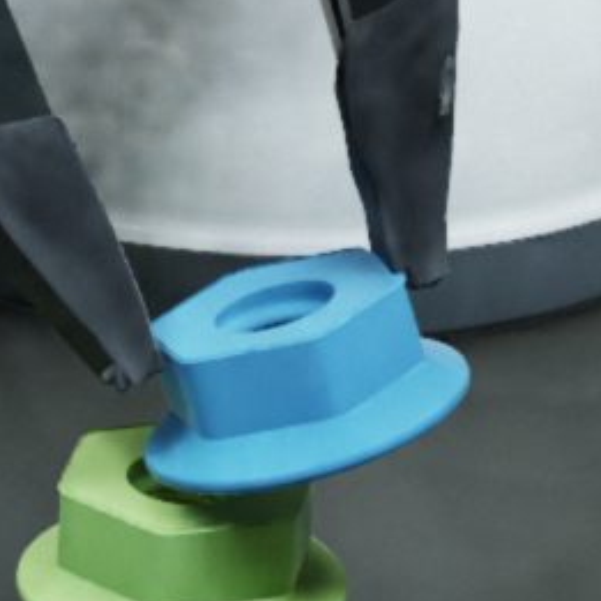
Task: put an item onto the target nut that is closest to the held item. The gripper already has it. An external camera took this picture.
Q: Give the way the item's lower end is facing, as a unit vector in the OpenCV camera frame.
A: [0.26, 0.91, 0.32]
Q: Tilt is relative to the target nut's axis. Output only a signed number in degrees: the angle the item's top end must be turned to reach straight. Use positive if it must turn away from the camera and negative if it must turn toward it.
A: -4.2
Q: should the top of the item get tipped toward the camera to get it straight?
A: yes
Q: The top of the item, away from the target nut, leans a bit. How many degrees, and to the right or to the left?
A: 18.8° to the left
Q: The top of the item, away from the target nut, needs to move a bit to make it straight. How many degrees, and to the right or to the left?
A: 18.8° to the right
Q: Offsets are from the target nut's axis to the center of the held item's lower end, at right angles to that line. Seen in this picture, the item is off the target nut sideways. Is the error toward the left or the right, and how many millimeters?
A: Toward the right, 12.0 mm
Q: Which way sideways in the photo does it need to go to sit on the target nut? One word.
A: left
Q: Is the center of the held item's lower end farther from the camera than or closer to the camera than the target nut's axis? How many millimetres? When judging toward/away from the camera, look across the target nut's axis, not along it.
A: 0.1 mm closer
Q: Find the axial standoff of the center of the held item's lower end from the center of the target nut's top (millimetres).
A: 6.6
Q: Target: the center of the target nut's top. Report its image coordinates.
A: (188, 474)
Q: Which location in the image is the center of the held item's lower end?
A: (309, 422)
